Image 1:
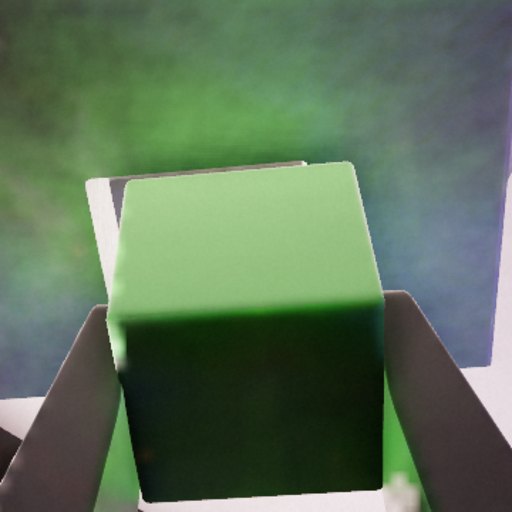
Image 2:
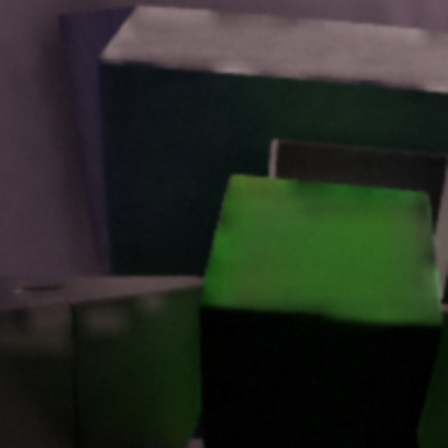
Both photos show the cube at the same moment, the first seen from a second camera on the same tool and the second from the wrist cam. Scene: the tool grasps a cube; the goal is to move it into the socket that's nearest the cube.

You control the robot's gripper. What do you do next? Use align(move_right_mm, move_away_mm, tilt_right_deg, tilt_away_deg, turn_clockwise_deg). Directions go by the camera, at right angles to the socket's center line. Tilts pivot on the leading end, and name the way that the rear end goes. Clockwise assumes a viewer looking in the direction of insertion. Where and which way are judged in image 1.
align(-5.2, 3.1, 0, 2, 0)
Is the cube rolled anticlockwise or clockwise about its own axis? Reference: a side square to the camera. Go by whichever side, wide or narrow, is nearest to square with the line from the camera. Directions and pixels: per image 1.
Anticlockwise
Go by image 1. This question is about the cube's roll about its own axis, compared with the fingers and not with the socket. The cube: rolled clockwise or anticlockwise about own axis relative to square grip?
Anticlockwise
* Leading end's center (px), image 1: [246, 261]
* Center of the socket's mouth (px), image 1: [206, 258]
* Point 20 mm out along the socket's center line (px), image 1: [205, 363]
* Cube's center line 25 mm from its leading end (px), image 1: [252, 398]
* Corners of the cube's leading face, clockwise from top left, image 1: [124, 177], [353, 157], [356, 336], [154, 350]
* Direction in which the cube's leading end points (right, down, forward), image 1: [0.02, -0.57, 0.82]
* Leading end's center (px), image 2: [321, 259]
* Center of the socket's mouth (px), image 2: [361, 230]
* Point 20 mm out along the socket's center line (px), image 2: [362, 317]
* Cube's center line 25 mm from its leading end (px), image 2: [313, 387]
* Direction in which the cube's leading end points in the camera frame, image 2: [-0.02, -0.54, 0.84]
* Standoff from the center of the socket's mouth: 4.6 mm
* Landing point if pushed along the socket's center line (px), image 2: [322, 241]
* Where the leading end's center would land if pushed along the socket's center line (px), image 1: [245, 239]
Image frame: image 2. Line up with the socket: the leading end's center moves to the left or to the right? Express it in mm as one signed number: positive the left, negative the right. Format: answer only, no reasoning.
-5.6
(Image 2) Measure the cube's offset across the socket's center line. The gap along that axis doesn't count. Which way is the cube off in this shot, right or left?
It's off to the left.
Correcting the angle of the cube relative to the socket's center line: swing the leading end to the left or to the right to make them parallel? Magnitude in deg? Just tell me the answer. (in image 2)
0 deg
